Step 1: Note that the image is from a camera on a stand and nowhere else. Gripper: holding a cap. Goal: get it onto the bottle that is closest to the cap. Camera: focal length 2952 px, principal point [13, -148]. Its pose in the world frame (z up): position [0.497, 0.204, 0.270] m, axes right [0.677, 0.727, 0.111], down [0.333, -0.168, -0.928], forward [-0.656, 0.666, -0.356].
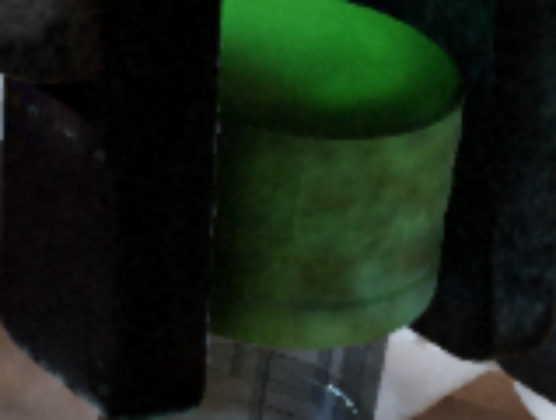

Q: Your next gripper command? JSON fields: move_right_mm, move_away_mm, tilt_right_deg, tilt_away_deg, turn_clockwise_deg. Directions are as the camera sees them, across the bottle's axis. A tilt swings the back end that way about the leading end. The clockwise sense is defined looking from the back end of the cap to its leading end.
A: {"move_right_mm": -0.2, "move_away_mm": -0.1, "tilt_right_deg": 1, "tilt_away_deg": 1, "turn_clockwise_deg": 0}

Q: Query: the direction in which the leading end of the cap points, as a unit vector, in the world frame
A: [0.00, 0.02, -1.00]

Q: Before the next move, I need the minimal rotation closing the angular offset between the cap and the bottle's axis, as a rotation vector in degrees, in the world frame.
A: [-1, 0, 0]

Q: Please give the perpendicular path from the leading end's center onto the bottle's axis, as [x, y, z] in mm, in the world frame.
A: [-0.1, -0.2, 0.0]
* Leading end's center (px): [268, 263]
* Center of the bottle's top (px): [262, 288]
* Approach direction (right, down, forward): [-0.11, 0.93, 0.36]
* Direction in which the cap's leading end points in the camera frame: [-0.10, 0.93, 0.36]
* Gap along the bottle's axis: 2.2 mm
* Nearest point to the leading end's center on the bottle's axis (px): [266, 263]
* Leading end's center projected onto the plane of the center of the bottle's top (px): [264, 288]
